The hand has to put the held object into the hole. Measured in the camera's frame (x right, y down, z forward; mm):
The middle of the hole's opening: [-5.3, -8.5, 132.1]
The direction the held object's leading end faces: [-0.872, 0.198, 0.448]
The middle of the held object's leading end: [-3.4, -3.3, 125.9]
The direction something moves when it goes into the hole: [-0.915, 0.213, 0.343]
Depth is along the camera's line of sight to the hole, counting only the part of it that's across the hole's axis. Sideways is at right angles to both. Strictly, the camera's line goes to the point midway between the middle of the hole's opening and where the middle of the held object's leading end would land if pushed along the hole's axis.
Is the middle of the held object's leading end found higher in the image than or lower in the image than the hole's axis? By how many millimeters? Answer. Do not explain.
5 mm lower

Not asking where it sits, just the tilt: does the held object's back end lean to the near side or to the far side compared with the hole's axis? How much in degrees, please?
6.5° to the near side

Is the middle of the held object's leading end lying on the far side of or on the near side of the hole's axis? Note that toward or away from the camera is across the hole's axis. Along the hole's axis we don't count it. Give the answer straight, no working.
Near side
